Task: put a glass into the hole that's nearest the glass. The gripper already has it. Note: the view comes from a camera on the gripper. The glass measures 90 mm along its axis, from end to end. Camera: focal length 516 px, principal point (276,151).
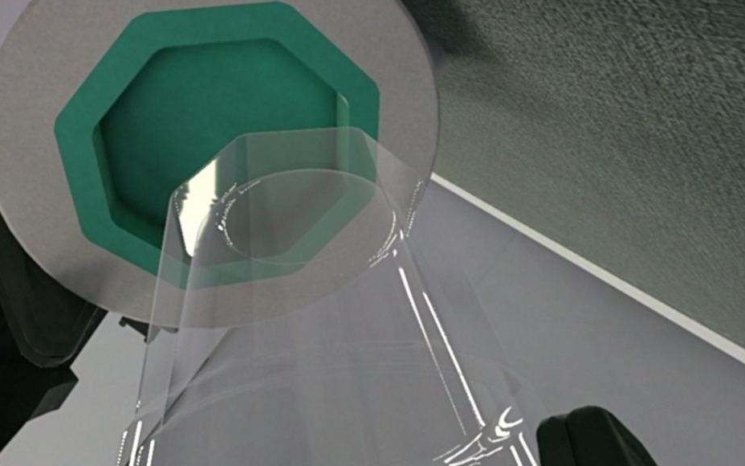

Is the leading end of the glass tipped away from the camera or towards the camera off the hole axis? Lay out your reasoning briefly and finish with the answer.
If it were straight, the glass would be seen about 37° from end-on
It's seen about 52° from end-on
Its rear end leans 52 - 37 = 15° away from the camera, so its leading end points towards the camera
Final answer: Towards

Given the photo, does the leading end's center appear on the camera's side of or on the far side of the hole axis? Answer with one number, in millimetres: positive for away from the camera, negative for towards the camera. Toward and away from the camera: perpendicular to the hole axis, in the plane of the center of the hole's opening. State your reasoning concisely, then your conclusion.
Leading end at (296,217), hole at (229,163)
Gap along the axis ≈ 15.5 mm
Pushed straight in, it lands at (285,187)
Its miss has a component of 37.9 px away from the camera
Scale that way ≈ 3.06 px/mm
Offset = 37.9 / 3.06 = 12.4 mm
Final answer: 12.4

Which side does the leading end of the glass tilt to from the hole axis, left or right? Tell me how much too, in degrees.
8 deg right

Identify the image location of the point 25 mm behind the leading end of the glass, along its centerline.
(309,303)

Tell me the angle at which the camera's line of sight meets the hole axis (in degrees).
29

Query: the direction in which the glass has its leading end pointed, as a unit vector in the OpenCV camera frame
[-0.09, -0.69, 0.72]

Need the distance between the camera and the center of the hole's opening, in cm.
14.2 cm
